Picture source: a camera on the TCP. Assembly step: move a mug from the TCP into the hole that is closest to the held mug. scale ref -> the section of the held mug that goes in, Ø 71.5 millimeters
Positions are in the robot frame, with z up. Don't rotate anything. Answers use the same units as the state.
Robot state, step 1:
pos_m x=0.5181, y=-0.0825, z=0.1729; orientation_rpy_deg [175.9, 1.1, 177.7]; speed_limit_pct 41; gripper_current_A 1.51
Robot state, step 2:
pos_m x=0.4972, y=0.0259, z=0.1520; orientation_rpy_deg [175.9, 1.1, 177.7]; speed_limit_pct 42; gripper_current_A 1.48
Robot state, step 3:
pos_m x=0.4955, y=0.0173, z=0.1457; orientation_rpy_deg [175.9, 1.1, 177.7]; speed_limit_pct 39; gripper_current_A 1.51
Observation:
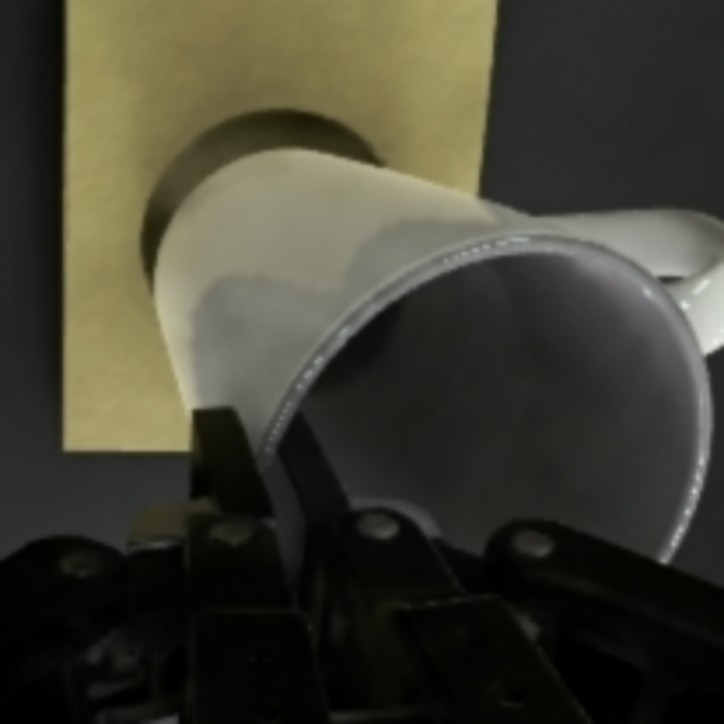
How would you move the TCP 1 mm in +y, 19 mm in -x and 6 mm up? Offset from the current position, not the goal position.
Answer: x=-0.0190, y=0.0010, z=0.0060
